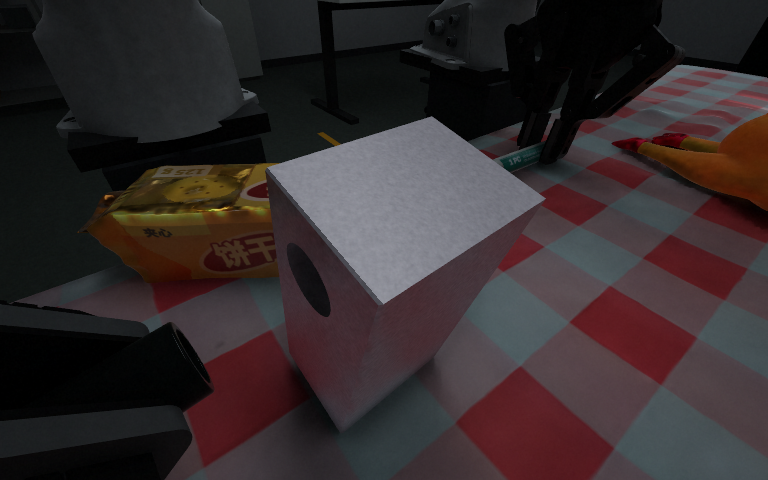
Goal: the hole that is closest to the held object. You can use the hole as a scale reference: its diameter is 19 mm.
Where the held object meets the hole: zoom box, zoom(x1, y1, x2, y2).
zoom(60, 130, 410, 480)
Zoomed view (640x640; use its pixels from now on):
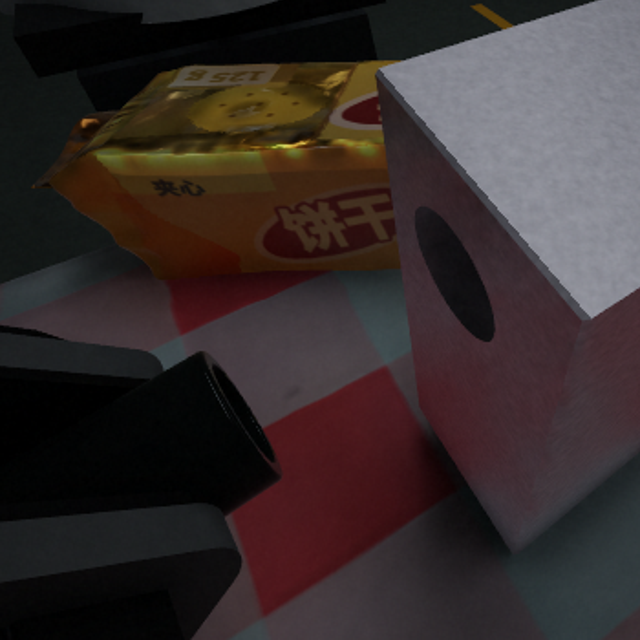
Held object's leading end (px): (244, 413)
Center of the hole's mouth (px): (452, 275)
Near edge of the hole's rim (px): (473, 262)
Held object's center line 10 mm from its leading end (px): (141, 476)
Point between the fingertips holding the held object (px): (70, 527)
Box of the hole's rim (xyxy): [414, 206, 494, 342]
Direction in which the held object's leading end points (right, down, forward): [0.75, -0.47, 0.47]
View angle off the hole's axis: 74°
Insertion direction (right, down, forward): [0.76, -0.40, 0.51]
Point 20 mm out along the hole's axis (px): (292, 359)
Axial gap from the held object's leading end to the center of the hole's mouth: 26.3 mm
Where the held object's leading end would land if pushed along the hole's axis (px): (459, 295)
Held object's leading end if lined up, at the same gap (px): (231, 390)
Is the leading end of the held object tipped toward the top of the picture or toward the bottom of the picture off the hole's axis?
Up
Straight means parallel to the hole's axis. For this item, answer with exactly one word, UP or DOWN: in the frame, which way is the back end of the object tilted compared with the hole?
DOWN
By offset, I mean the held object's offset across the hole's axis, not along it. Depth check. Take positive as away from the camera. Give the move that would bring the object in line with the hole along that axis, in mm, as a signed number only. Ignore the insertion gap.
-1.4
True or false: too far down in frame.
True
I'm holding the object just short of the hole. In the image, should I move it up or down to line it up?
up
